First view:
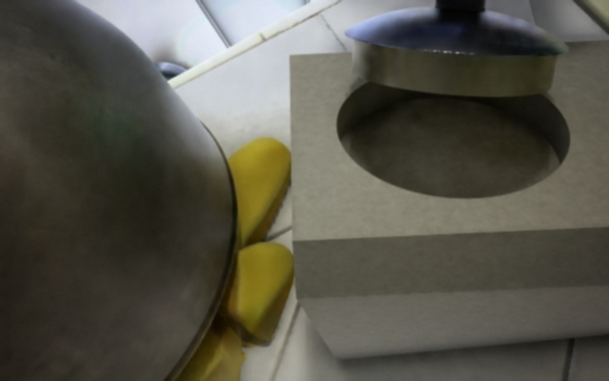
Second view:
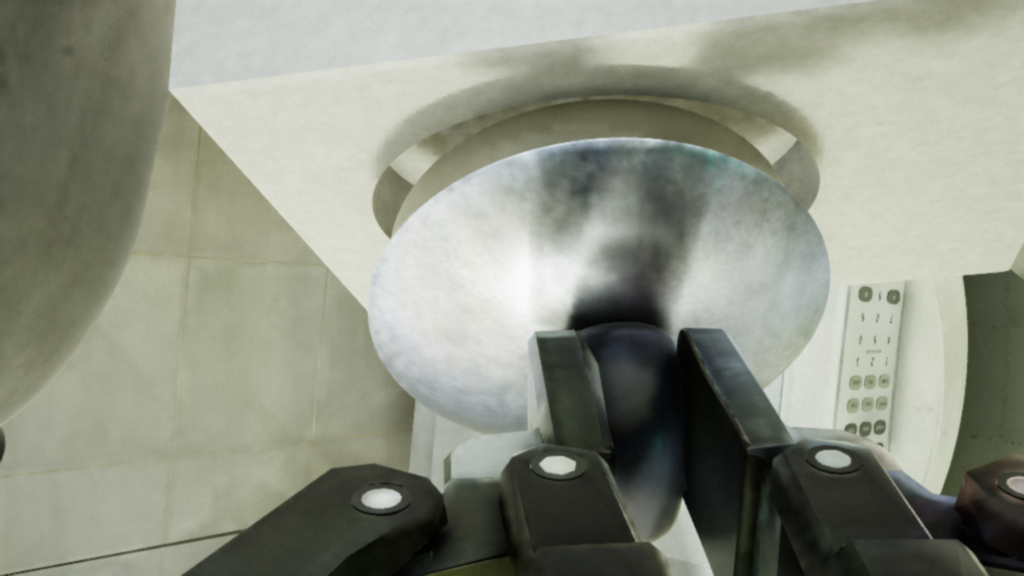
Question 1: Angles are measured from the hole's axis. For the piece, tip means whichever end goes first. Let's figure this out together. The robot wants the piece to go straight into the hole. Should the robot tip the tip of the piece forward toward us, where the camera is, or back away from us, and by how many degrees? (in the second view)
Forward toward us, 21 degrees.
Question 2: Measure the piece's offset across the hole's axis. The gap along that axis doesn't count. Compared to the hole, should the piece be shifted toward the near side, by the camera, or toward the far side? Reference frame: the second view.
Toward the far side, 9.4 mm.
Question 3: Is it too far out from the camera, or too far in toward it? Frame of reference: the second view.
Too far in toward the camera, 9.4 mm.
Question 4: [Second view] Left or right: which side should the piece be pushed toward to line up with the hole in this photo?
right
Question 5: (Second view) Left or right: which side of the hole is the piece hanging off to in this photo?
left
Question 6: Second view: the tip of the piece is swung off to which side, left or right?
left
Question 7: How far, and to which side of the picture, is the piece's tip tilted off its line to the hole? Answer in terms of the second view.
3° to the left
